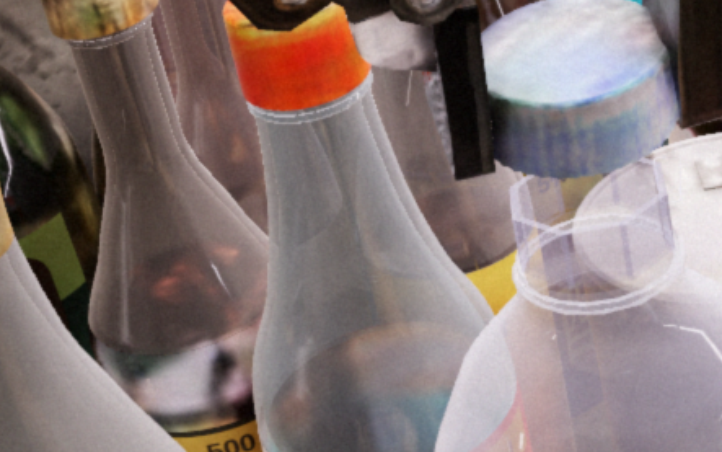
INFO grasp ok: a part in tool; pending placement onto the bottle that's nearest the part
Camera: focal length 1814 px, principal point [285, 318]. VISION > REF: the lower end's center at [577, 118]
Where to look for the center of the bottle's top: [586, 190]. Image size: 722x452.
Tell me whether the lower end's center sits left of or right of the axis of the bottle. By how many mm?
0.3 mm right

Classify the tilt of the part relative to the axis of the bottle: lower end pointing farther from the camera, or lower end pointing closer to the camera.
Farther

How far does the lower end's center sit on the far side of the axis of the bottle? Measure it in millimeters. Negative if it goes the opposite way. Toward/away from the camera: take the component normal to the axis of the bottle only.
0.0
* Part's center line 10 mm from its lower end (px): [571, 68]
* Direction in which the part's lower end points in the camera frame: [0.20, 0.74, 0.64]
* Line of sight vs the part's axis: 55 degrees
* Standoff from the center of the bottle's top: 13.8 mm
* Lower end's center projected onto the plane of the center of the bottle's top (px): [588, 190]
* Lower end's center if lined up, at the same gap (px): [575, 119]
